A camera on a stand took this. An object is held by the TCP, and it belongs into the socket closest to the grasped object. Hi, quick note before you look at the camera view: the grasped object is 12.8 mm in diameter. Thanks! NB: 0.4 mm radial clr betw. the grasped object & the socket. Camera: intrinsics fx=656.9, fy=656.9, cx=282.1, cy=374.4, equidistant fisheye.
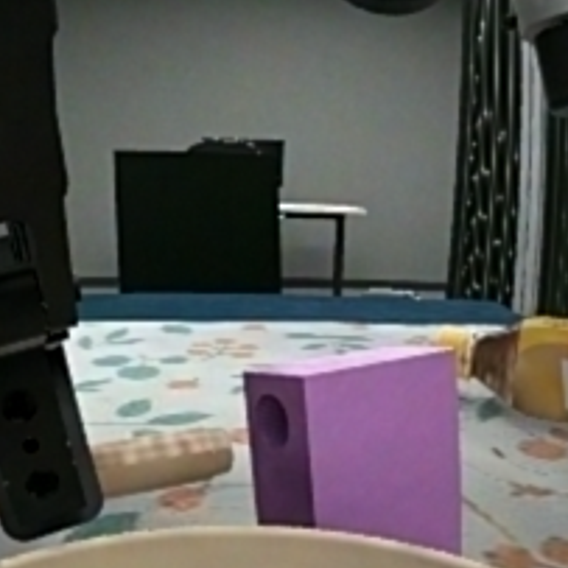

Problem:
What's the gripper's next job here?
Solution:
Swing the object's back end 2.4 degrees toward the bottom of the picture and 9.6 degrees toward the viewer, pivoting on its leading end. Move the object 4 mm toward the top of the picture and 8 mm toward the viewer. Then push it straight in.
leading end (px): (226, 449)
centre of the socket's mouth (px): (271, 422)
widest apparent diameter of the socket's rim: 58 px
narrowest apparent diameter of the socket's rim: 32 px
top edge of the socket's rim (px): (265, 393)
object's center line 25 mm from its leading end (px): (123, 468)
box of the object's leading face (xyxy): [218, 426, 235, 472]
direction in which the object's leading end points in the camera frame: [0.90, -0.13, 0.43]
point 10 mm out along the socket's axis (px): (235, 430)
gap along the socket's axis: 9 mm
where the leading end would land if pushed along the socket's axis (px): (258, 442)
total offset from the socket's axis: 9 mm
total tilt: 9.9 degrees
